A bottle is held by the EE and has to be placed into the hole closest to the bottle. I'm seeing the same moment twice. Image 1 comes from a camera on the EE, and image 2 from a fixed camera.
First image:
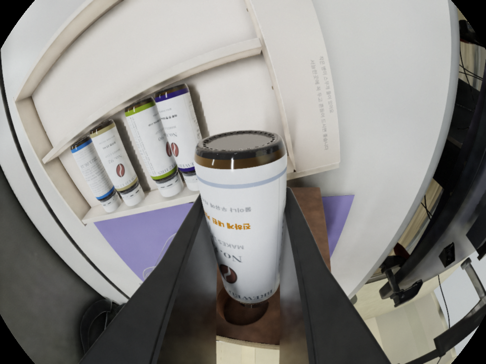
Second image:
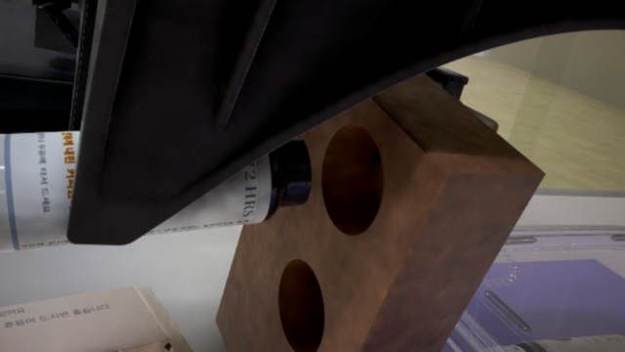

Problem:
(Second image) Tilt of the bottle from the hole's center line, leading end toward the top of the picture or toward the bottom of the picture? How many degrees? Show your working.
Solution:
Leading end at x=297, y=169
50 mm back along its center line: x=81, y=186
If it were straight, that would be at x=83, y=168
The difference has a component of 18.3 px toward the bottom of the picture
At about 4.77 px/mm, that's 18.3 / 4.77 = 3.8 mm
Its tail end leans asin(3.8 / 50) = 4° that way, so its leading end points toward the top of the picture
Answer: 4° up
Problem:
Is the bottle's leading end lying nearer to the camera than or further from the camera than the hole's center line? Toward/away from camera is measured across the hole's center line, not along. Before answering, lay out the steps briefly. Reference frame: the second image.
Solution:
The second image: leading end at x=297, y=169, hole at x=349, y=180
The first image: leading end at x=252, y=291, hole at x=242, y=301
Let g be the gap along the axis, d the offset away from the second image's camera, and s the offset downward in the second image
s ≈ -2.5 mm
In the second image it looks 13.0 mm out along the axis: 0.83 g + 0.55 d + 0.01 s = 13.0
In the first image it looks 6.3 mm across the axis (right is positive): 1.0 d = 6.3
Solving: g = 11.5 mm, d = 6.3 mm
Answer: further
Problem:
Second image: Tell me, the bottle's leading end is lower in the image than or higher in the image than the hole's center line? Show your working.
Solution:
Leading end at x=297, y=169, hole at x=349, y=180
Gap along the axis ≈ 11.4 mm
Pushed straight in, it lands at x=336, y=170
Its miss has a component of 9.8 px toward the top of the picture
Scale that way ≈ 3.95 px/mm
Offset = 9.8 / 3.95 = 2.5 mm
Answer: higher
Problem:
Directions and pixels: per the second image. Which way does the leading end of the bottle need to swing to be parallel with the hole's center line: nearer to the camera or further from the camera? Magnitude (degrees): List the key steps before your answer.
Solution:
If it were straight, the bottle would be seen about 62° from end-on
It's seen about 68° from end-on
Its tail end leans 68 - 62 = 6° further from the camera, so its leading end points nearer to the camera
Answer: 6° further
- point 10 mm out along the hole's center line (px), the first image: x=238, y=294
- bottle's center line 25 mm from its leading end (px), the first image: x=249, y=259
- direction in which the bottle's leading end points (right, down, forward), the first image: [0.08, 0.89, 0.46]
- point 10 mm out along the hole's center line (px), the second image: x=315, y=180
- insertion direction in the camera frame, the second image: [0.87, 0.00, 0.50]
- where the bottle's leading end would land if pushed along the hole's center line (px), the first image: x=255, y=299
